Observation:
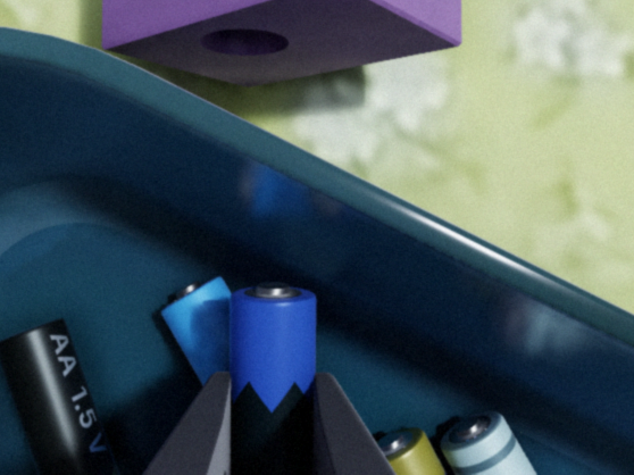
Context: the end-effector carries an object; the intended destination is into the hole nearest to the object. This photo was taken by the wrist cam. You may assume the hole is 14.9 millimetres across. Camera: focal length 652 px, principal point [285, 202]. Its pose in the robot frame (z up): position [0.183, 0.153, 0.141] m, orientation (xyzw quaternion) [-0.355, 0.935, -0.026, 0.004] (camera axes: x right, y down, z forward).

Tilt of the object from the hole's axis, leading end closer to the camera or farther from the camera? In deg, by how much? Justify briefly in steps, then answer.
If it were straight, the object would be seen about 94° from end-on
It's seen about 100° from end-on
Its rear end leans 100 - 94 = 6° farther from the camera, so its leading end points closer to the camera
=> 6° closer
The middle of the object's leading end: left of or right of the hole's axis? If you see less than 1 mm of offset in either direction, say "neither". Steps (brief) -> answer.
Leading end at [273, 284], hole at [244, 43]
Gap along the axis ≈ 40.0 mm
Pushed straight in, it lands at [273, 38]
Its miss has a component of 29.5 px right
Scale that way ≈ 6.04 px/mm
Offset = 29.5 / 6.04 = 4.9 mm
=> Right
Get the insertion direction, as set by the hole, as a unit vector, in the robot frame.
[0.66, -0.75, 0.00]
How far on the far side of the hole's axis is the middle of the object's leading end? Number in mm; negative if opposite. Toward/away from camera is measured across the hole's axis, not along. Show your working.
Leading end at [273, 284], hole at [244, 43]
Gap along the axis ≈ 40.0 mm
Pushed straight in, it lands at [273, 38]
Its miss has a component of 5.0 px closer to the camera
Scale that way ≈ 1.8 px/mm
Offset = 5.0 / 1.8 = 2.8 mm
=> -2.8
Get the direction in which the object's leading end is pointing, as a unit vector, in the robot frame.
[0.65, -0.75, 0.10]
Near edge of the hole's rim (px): [243, 28]
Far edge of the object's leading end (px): [272, 277]
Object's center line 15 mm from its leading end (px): [272, 376]
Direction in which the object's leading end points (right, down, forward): [0.01, -1.00, -0.05]
